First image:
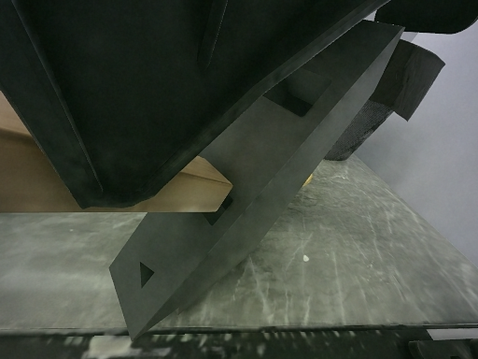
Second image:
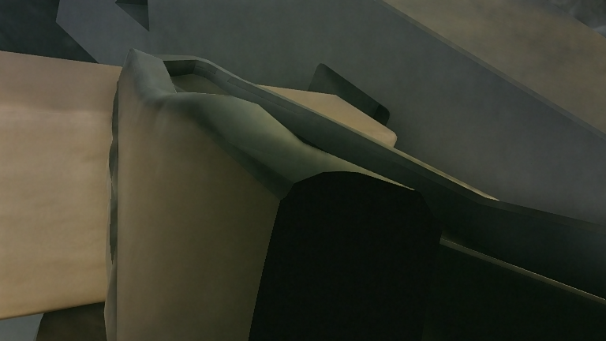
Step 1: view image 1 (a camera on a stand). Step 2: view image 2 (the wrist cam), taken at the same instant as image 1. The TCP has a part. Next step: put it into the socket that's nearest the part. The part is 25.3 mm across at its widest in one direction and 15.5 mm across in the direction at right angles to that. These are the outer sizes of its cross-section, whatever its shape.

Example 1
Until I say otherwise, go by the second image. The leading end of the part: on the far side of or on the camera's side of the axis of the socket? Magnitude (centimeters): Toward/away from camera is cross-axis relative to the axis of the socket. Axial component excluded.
Camera's side, 0.5 cm

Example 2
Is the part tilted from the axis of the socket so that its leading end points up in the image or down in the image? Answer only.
Down

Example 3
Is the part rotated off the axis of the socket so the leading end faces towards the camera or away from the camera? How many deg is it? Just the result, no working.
Away, 1 deg

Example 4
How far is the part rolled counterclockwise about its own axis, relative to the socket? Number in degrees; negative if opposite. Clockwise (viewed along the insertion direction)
4
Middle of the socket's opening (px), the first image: (207, 194)
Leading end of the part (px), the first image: (210, 183)
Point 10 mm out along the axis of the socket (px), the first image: (193, 193)
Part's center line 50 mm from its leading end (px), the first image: (59, 152)
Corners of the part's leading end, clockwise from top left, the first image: (205, 158), (234, 185), (216, 212), (191, 182)
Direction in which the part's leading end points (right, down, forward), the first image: [0.55, 0.17, 0.82]
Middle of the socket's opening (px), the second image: (325, 152)
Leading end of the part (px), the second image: (338, 179)
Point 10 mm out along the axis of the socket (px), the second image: (287, 158)
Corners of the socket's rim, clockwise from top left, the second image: (319, 60), (392, 112), (330, 241), (269, 185)
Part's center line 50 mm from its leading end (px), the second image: (65, 184)
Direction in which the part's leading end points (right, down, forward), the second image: [0.67, 0.00, 0.74]
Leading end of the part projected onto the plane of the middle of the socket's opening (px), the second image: (352, 176)
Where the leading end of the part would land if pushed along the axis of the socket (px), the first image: (215, 184)
